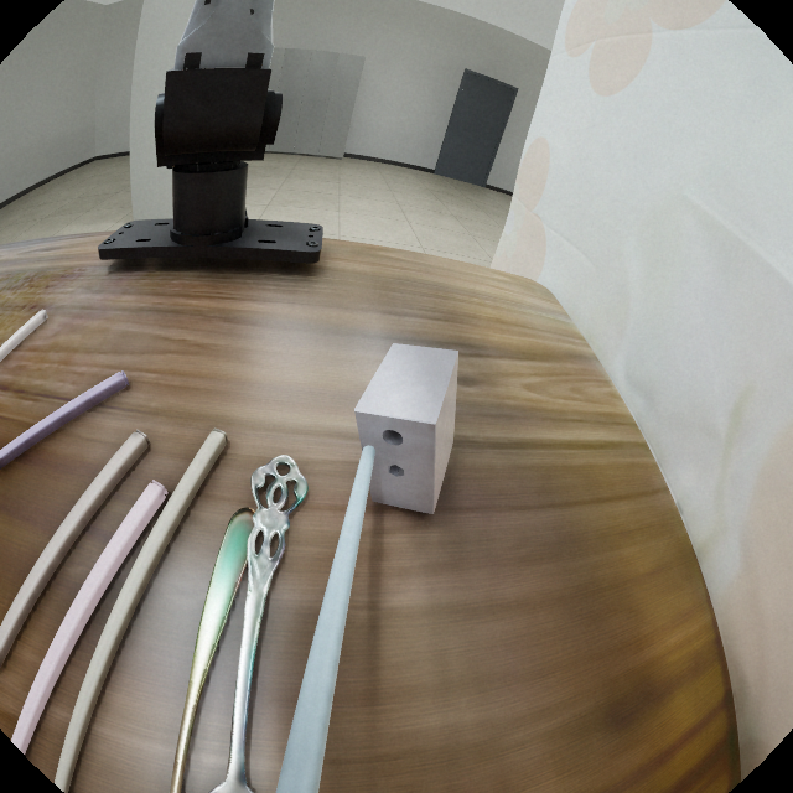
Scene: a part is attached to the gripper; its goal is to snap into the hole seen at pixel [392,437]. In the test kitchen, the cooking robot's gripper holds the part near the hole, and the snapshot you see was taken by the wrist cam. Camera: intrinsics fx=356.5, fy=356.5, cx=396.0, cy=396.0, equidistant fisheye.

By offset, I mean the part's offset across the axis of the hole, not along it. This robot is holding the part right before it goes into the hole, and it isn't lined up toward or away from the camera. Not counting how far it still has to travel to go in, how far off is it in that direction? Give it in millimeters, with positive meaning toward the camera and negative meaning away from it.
-4.9 mm

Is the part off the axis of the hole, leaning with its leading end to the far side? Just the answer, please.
yes

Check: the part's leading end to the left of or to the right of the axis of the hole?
left

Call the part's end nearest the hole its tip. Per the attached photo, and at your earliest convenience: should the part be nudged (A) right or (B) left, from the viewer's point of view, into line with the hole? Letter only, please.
A

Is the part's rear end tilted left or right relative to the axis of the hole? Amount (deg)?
right, 8°

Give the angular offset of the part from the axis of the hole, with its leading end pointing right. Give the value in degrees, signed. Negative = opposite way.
-8

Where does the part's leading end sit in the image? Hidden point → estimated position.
(369, 449)

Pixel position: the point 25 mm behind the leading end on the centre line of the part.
(358, 499)

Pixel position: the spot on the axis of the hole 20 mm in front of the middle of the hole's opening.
(372, 485)

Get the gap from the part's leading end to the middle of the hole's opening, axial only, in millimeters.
4.6 mm

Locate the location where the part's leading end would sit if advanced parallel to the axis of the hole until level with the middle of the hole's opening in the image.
(374, 439)

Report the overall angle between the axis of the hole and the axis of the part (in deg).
21°
